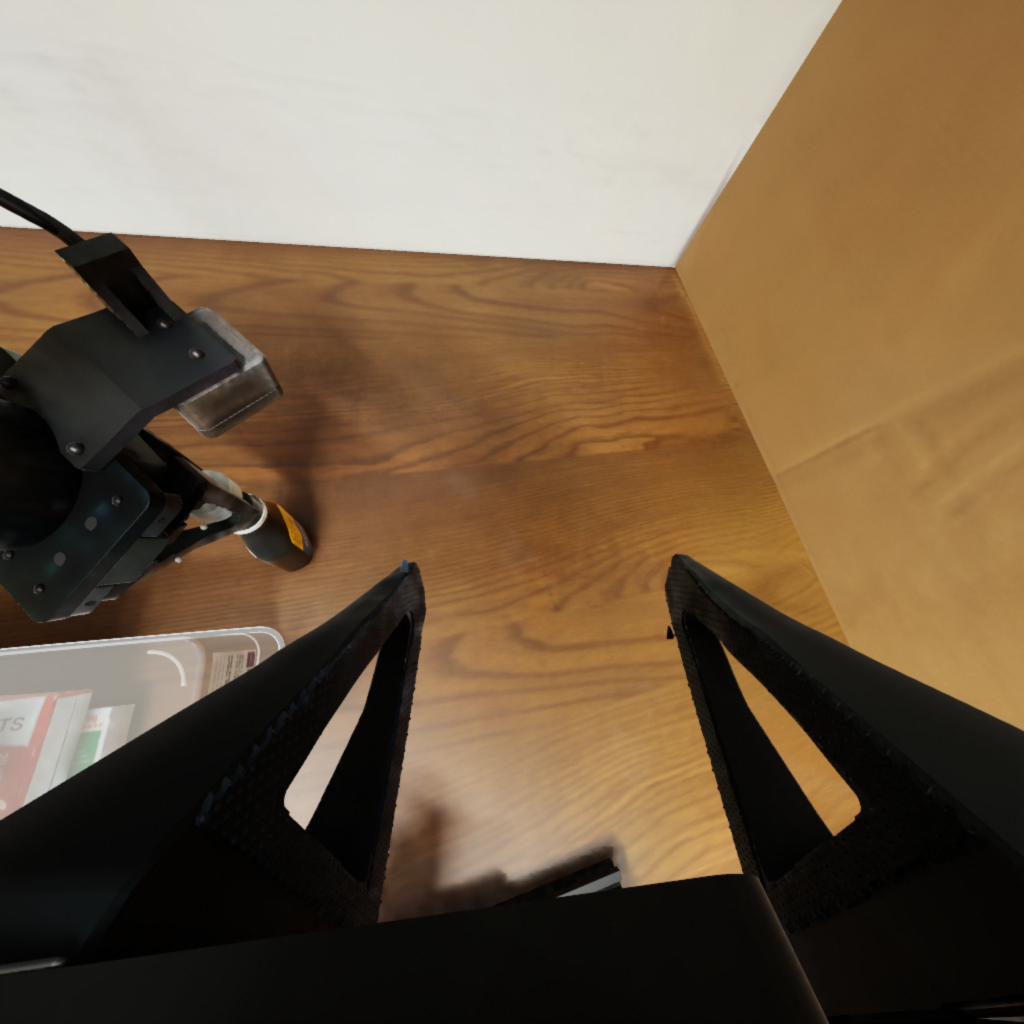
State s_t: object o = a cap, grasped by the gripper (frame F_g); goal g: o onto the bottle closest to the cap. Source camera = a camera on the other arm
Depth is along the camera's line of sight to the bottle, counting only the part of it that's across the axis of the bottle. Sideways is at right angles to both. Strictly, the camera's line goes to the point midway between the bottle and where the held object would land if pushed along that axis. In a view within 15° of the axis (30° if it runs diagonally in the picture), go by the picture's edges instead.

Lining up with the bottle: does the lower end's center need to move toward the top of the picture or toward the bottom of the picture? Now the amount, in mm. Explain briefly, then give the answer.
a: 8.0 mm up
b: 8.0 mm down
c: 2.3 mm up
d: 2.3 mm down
Lower end at (215, 500), bottle at (231, 506)
Gap along the axis ≈ 17.2 mm
Pushed straight on, it lands at (229, 509)
Its miss has a component of 3.8 px toward the bottom of the picture
Scale that way ≈ 1.63 px/mm
Offset = 3.8 / 1.63 = 2.3 mm
=> c
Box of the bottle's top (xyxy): [210, 489, 252, 523]
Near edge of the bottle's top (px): (246, 516)
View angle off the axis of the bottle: 33 degrees
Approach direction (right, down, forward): [-0.20, 0.34, 0.92]
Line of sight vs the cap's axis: 35 degrees
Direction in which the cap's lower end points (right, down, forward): [-0.19, 0.34, 0.92]
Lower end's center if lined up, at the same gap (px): (217, 496)
